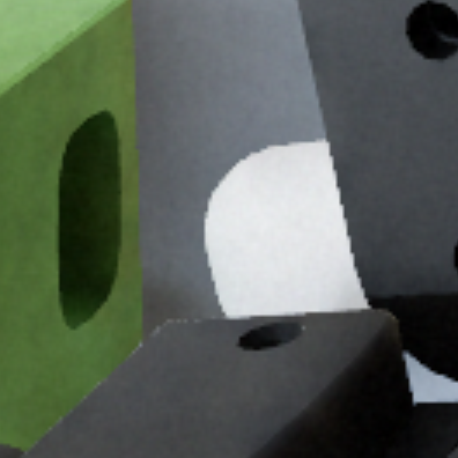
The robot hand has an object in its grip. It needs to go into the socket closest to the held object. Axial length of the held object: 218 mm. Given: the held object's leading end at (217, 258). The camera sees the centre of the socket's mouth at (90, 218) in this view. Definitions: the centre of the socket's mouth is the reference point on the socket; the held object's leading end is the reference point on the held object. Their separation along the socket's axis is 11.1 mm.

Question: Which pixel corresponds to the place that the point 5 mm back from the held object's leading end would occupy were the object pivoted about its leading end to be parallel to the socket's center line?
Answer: (265, 265)

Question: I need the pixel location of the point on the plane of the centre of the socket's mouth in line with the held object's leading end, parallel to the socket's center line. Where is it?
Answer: (113, 243)

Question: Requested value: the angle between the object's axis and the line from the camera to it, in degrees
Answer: 65

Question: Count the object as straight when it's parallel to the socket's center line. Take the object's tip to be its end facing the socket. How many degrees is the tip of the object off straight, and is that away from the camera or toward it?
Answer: 6°, away from the camera

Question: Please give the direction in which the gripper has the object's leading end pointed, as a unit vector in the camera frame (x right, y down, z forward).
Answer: [-0.93, 0.15, 0.33]

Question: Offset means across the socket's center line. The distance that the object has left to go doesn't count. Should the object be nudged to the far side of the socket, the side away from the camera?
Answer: No
